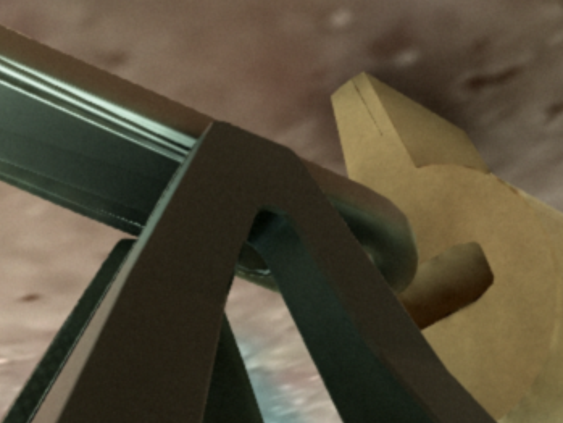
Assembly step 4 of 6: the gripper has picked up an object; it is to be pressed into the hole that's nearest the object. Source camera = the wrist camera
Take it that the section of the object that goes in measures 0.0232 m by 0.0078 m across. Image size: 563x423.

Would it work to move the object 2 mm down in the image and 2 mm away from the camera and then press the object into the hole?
No. Swing the object's tail end 4 degrees down in the image and 20 degrees towards the camera, pivoting on its leading end. Then make that move, and guide it straight in.

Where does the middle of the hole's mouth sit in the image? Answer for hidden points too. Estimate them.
(424, 295)

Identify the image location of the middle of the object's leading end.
(404, 276)

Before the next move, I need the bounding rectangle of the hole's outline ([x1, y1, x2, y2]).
[362, 242, 493, 346]

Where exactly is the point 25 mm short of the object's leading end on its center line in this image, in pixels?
(273, 220)

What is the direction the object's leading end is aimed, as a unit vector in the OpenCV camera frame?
[0.85, 0.41, 0.33]

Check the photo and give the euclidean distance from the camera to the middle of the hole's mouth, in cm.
14.5 cm

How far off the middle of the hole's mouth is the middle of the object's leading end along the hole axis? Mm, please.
10 mm

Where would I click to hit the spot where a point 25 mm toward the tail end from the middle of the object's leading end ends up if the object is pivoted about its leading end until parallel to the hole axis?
(303, 242)

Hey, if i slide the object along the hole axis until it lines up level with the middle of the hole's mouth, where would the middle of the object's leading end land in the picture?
(439, 288)
